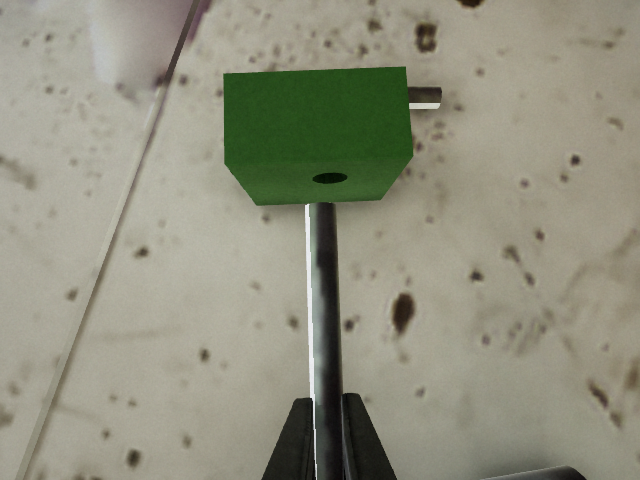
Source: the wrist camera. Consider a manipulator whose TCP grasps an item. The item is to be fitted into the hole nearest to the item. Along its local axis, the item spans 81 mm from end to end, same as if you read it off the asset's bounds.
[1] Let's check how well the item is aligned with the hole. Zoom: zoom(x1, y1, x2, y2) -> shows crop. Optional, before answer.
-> zoom(240, 80, 470, 310)
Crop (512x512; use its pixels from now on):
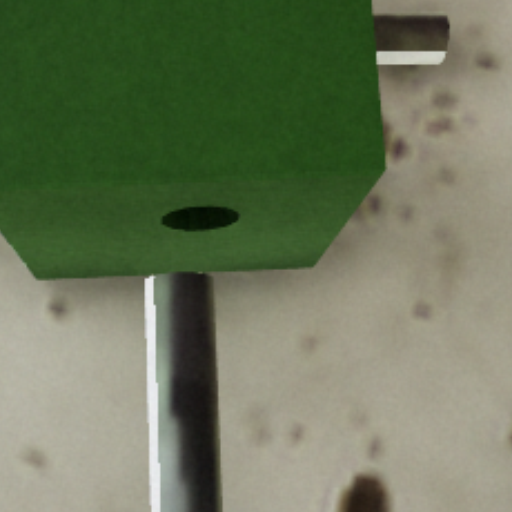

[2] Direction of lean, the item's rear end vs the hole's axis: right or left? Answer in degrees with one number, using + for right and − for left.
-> -1

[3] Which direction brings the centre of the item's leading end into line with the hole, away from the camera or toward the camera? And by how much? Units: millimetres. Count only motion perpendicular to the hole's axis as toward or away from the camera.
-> 12.4 mm away

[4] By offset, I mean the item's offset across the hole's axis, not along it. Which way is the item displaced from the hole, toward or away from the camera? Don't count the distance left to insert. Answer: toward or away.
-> toward
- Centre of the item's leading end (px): (179, 280)
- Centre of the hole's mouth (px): (200, 219)
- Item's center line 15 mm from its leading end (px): (183, 394)
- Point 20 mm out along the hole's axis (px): (207, 351)
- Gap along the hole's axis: 12.1 mm
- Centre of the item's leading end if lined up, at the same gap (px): (204, 298)
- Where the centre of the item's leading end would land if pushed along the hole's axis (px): (175, 191)
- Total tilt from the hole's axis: 1°
